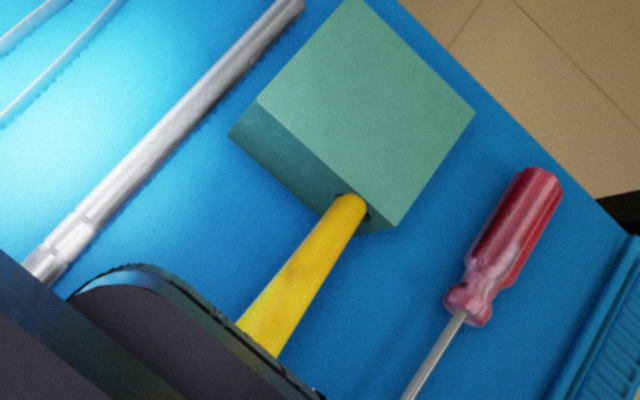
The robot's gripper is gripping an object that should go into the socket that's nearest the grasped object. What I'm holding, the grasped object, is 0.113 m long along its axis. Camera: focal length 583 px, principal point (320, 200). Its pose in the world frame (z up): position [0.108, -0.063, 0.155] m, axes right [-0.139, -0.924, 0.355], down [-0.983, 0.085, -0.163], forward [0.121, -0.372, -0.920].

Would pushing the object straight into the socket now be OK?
Not yet. Move the object 8.1 mm farther from the camera. Then slide it straight in.
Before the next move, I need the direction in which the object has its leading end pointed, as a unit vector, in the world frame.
[0.69, -0.73, -0.02]
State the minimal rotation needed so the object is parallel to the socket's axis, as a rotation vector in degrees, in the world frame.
[-1, -1, 0]
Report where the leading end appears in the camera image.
(356, 200)
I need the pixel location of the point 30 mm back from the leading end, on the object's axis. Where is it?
(279, 302)
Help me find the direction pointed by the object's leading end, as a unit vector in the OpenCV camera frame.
[0.57, -0.73, 0.37]
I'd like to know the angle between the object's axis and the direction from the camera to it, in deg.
66.2°
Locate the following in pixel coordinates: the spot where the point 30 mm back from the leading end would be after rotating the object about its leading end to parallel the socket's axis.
(279, 303)
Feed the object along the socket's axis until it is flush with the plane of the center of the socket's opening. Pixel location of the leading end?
(358, 196)
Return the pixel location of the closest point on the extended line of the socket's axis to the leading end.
(349, 211)
